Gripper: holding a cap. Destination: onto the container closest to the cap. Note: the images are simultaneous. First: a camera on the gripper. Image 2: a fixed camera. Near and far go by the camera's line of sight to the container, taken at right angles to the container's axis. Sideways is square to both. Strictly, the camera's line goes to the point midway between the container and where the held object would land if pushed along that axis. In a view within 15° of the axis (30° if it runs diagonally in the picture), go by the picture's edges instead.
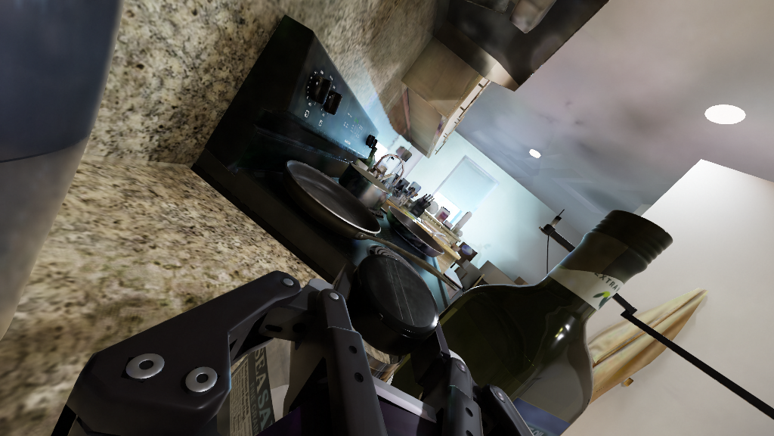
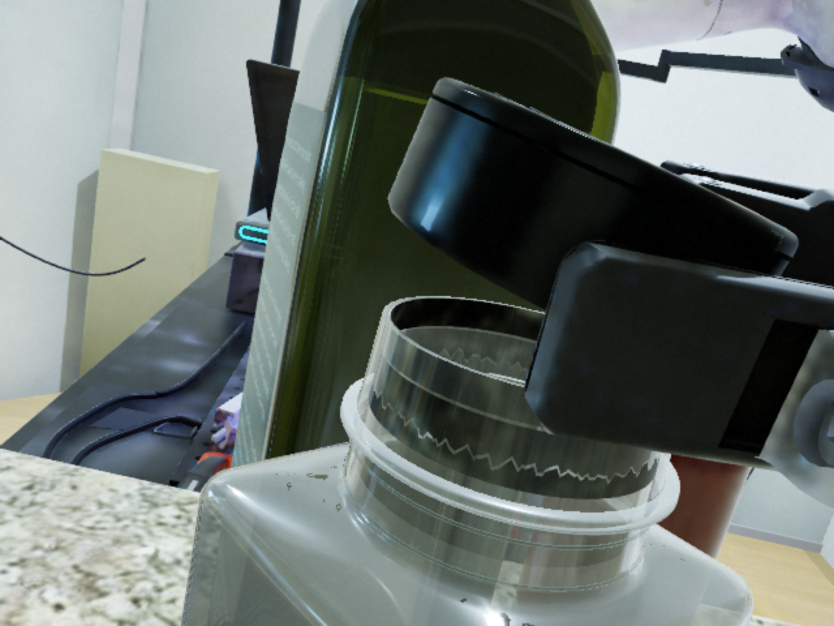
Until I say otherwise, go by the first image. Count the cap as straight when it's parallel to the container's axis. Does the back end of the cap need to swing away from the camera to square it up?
Yes
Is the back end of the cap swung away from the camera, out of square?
No
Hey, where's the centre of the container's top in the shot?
(374, 326)
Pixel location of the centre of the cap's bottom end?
(382, 309)
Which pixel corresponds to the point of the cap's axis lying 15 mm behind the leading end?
(397, 293)
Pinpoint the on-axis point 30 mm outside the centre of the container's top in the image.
(406, 291)
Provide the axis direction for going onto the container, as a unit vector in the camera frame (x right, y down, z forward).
[-0.62, 0.76, 0.17]
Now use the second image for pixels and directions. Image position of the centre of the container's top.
(531, 339)
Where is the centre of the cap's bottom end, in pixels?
(552, 273)
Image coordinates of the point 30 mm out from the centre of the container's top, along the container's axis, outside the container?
(582, 151)
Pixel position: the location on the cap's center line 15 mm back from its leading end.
(599, 181)
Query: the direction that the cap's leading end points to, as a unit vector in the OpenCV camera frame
[-0.40, 0.87, 0.28]
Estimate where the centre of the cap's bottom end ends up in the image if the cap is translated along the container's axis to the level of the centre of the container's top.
(533, 345)
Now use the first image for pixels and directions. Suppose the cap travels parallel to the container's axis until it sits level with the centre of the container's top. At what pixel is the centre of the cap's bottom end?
(370, 323)
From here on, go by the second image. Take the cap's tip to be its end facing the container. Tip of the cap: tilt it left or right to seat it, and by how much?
Right by 11.6°
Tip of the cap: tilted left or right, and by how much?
Left by 11.6°
